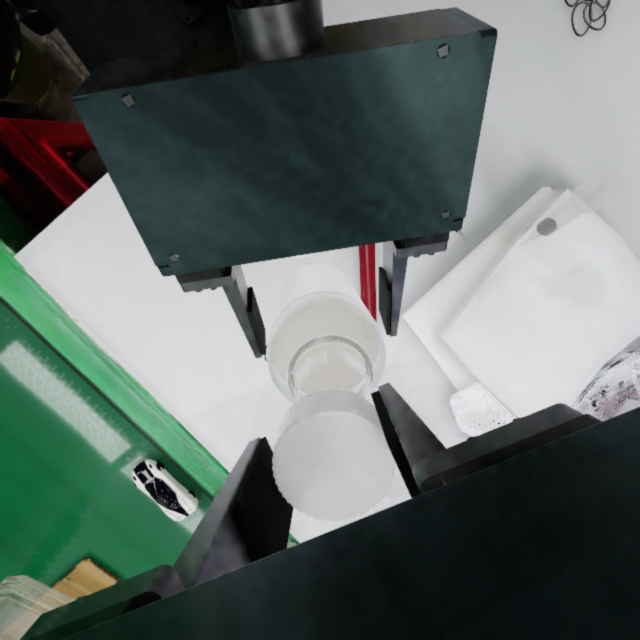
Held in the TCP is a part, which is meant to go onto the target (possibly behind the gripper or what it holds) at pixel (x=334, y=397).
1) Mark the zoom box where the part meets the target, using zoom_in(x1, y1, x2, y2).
zoom_in(260, 350, 450, 540)
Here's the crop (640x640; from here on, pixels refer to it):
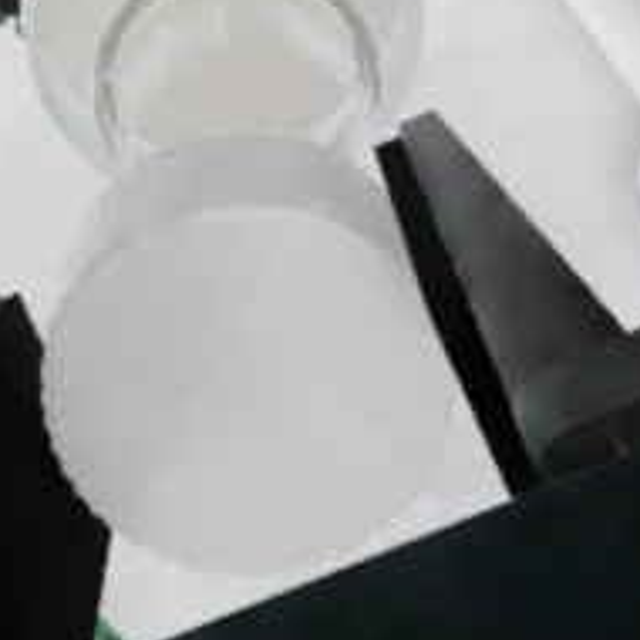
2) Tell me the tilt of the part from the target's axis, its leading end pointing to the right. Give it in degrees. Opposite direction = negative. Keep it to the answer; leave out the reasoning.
2
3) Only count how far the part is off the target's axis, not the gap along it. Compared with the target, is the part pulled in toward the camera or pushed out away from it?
Pushed out
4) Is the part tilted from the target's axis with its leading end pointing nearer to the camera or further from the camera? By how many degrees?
7 degrees further
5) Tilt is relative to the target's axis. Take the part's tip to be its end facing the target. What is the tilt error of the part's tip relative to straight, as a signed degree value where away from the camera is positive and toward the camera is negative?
+7°
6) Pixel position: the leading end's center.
(243, 301)
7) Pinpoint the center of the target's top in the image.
(249, 160)
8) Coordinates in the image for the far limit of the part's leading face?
(270, 469)
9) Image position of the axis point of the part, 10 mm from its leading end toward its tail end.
(246, 348)
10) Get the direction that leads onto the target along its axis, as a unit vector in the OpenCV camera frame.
[-0.05, -0.27, 0.96]
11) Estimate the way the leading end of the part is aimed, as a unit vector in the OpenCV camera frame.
[0.00, -0.16, 0.99]
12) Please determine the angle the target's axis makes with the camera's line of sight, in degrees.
27
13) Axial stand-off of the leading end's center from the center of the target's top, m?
0.028 m
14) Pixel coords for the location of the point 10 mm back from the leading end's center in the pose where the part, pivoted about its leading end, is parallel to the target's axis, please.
(251, 358)
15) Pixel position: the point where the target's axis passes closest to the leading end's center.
(272, 284)
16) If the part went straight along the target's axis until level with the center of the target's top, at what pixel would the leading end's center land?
(225, 175)
